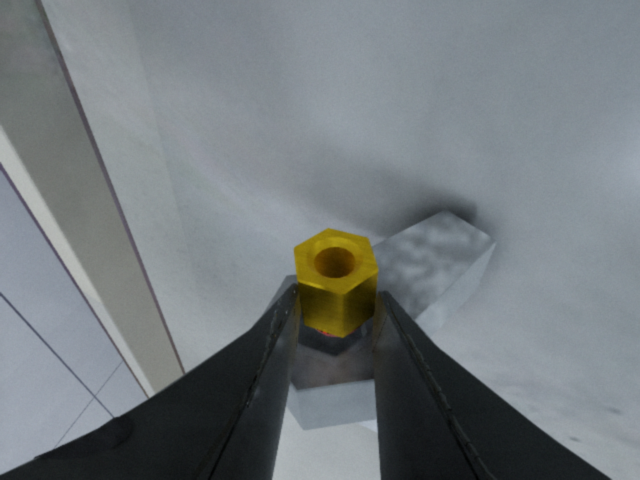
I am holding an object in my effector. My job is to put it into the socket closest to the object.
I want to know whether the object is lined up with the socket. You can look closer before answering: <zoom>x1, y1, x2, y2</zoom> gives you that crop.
<zoom>230, 220, 400, 390</zoom>
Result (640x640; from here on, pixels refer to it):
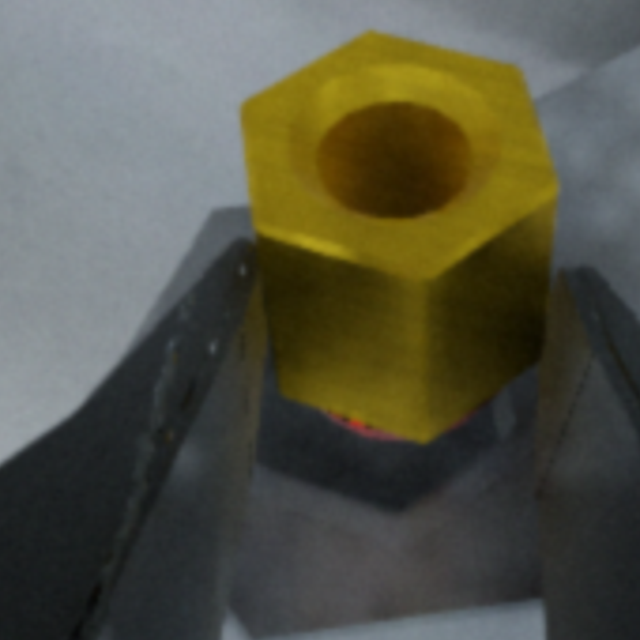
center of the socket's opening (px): (373, 378)
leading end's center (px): (400, 349)
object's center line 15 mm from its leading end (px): (397, 241)
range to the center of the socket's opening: 13.0 cm
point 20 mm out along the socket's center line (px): (369, 240)
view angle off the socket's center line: 33 degrees
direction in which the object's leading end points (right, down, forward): [0.05, 0.71, 0.71]
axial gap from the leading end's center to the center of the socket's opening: 7.3 mm
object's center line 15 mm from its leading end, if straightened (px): (400, 239)
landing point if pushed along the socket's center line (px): (400, 395)
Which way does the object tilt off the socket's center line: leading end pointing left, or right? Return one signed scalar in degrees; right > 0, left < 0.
1
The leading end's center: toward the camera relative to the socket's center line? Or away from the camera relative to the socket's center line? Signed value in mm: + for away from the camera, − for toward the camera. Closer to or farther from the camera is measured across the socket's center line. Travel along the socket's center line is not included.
-1.9
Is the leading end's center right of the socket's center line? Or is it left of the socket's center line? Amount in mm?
2.5 mm right
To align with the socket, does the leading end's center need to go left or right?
left
